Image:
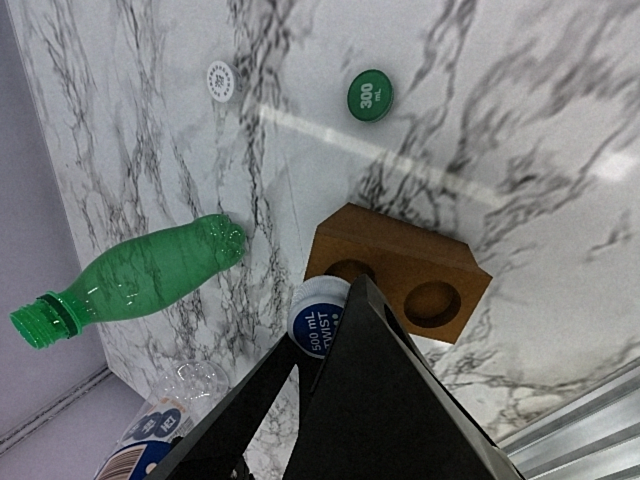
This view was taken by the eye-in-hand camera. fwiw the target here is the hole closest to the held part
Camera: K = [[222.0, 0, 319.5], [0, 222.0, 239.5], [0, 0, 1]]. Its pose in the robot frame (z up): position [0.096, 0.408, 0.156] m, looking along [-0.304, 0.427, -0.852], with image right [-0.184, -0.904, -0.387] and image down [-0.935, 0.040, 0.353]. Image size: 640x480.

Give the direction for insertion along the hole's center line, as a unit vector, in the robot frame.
[0.00, 0.33, -0.94]
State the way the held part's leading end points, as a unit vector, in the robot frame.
[0.01, 0.33, -0.94]
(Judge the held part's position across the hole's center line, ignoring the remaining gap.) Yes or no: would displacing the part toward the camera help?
No
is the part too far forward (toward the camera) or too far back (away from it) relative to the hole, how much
too far forward, 7.1 mm
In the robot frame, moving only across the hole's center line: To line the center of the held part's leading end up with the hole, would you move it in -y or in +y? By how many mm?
-y, 10.0 mm
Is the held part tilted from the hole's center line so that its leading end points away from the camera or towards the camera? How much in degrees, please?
0 degrees
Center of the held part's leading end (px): (326, 305)
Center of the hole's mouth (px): (349, 284)
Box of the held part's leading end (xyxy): [292, 275, 361, 333]
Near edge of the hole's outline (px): (348, 259)
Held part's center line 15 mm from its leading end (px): (324, 330)
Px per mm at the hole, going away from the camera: 1.5
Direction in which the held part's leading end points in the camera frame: [0.06, -0.33, 0.94]
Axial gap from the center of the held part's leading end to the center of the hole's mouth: 30.4 mm
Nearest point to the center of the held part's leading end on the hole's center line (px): (352, 319)
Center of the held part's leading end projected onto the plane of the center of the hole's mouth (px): (328, 274)
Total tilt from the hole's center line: 0 degrees
